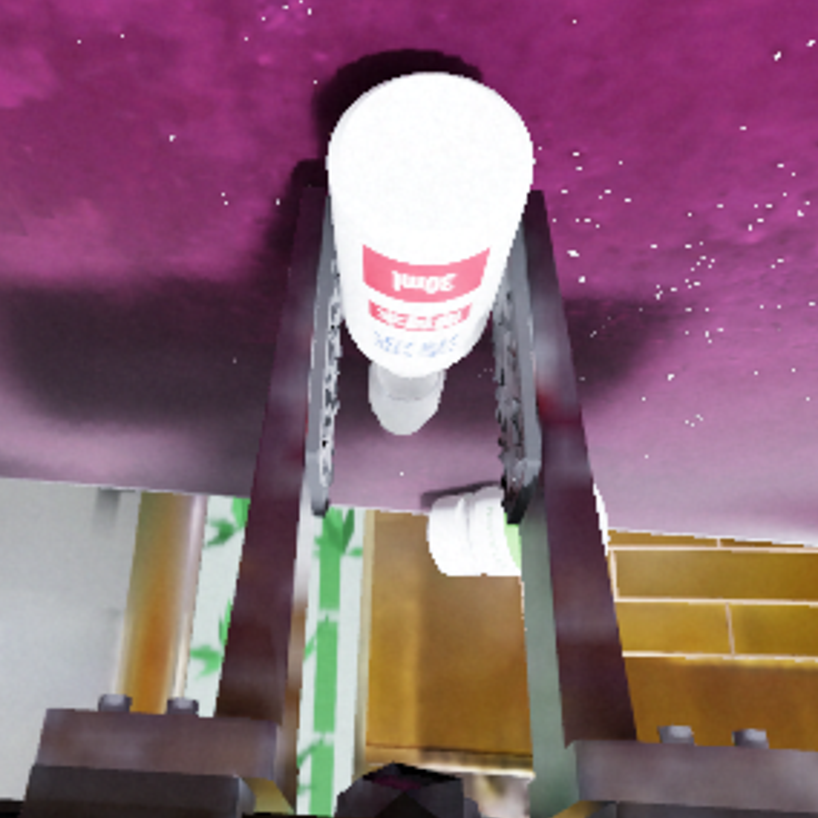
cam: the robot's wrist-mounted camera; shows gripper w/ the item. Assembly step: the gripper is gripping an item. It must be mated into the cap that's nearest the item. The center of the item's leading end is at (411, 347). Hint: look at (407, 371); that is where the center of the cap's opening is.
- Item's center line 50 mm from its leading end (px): (420, 248)
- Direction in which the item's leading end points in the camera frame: [0.06, 0.31, 0.95]
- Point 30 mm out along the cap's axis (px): (415, 312)
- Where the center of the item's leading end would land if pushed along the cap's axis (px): (406, 383)

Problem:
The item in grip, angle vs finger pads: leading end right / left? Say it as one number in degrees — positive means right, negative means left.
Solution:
0.0

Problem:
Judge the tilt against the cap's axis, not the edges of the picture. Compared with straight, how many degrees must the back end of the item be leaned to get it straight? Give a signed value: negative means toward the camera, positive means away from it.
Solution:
+6.8°

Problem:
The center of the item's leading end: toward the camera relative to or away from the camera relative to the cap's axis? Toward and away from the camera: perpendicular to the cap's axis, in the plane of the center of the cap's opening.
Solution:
Toward
